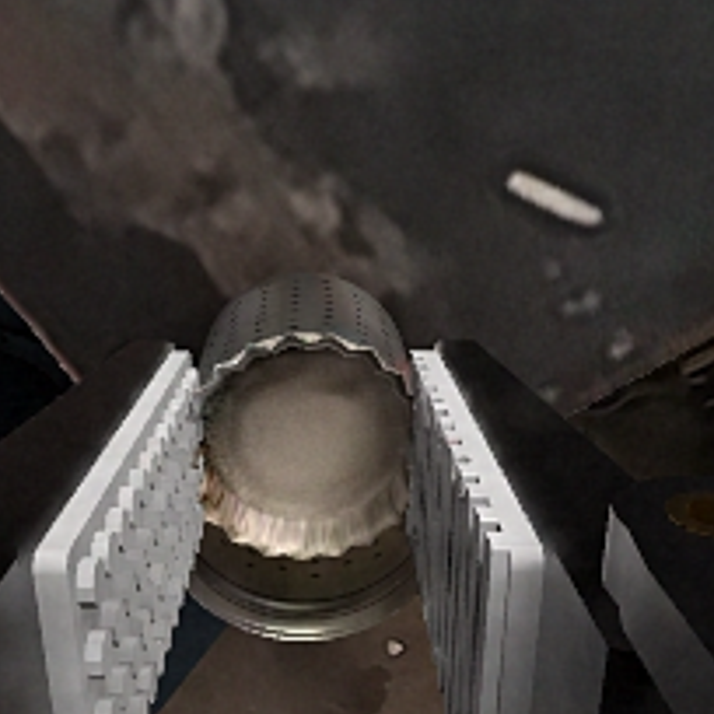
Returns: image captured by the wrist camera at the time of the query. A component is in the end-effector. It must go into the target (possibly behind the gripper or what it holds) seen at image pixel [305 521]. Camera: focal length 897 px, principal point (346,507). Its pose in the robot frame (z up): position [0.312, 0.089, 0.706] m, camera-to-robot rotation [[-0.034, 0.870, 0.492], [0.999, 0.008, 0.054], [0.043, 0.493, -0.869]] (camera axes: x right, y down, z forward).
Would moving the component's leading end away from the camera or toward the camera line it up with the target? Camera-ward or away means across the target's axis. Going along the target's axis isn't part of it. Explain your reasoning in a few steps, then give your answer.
Leading end at (305,430), target at (305,521)
Gap along the axis ≈ 1.3 mm
Pushed straight in, it lands at (305,425)
Its miss has a component of 95.2 px toward the camera
Scale that way ≈ 7.25 px/mm
Offset = 95.2 / 7.25 = 13.1 mm
Answer: away

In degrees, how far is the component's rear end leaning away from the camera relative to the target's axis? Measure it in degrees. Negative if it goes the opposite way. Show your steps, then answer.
Leading end at (305,430)
10 mm back along its center line: (304,476)
If it were straight, that would be at (306,469)
The difference has a component of 7.4 px away from the camera
At about 8.22 px/mm, that's 7.4 / 8.22 = 0.9 mm
Its rear end leans asin(0.9 / 10) = 5° that way, so its leading end points toward the camera
Answer: 5

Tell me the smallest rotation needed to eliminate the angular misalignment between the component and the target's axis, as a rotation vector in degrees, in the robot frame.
[-1, -5, 0]

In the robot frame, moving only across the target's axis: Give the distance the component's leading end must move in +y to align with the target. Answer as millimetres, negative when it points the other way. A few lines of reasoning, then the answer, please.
Move right ≈ -0.1 mm, along [-0.02, 1.00, 0.00]
Move away from the camera ≈ 13.1 mm, along [1.00, 0.02, 0.00]
y: -0.1 × 1.0 + 13.1 × 0.02 = 0.2 mm
Answer: 0.2

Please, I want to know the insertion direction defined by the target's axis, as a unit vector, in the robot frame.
[0.00, 0.00, -1.00]

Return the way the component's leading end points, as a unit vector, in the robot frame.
[-0.09, 0.01, -1.00]

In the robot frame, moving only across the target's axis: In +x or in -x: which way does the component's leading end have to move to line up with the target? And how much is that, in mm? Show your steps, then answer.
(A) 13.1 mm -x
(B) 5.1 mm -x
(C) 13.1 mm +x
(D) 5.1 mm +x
Move right ≈ -0.1 mm, along [-0.02, 1.00, 0.00]
Move away from the camera ≈ 13.1 mm, along [1.00, 0.02, 0.00]
x: -0.1 × -0.02 + 13.1 × 1.0 = 13.1 mm
Answer: C

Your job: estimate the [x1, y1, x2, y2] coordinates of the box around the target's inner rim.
[158, 386, 449, 637]

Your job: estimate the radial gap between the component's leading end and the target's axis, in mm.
13.1 mm
